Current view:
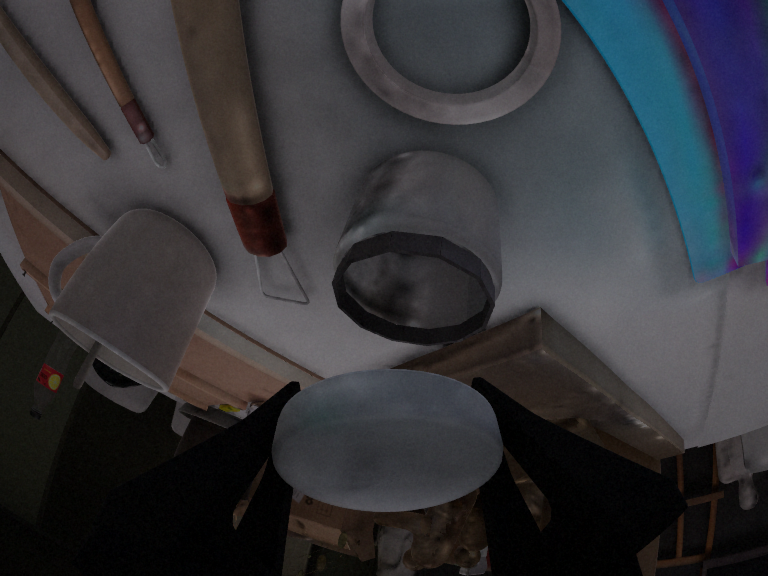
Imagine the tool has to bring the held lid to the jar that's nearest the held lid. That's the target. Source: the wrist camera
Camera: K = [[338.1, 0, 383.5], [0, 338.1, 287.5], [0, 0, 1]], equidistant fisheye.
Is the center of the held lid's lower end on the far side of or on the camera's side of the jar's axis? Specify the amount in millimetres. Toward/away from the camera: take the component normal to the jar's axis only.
Far side, 2.3 mm
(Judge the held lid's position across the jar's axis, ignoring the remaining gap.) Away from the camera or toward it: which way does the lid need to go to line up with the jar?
toward
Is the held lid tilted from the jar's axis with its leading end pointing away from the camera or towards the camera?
Away
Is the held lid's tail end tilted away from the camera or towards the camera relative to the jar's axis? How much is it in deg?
Towards, 22°
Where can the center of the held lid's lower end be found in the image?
(387, 442)
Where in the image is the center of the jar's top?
(411, 306)
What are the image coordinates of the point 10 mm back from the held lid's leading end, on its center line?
(387, 474)
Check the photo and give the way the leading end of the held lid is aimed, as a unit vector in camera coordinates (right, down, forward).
[-0.01, -0.54, 0.84]
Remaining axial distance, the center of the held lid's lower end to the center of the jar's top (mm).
44.6 mm
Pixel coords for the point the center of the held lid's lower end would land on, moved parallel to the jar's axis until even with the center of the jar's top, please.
(412, 310)
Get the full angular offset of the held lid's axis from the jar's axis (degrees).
24°
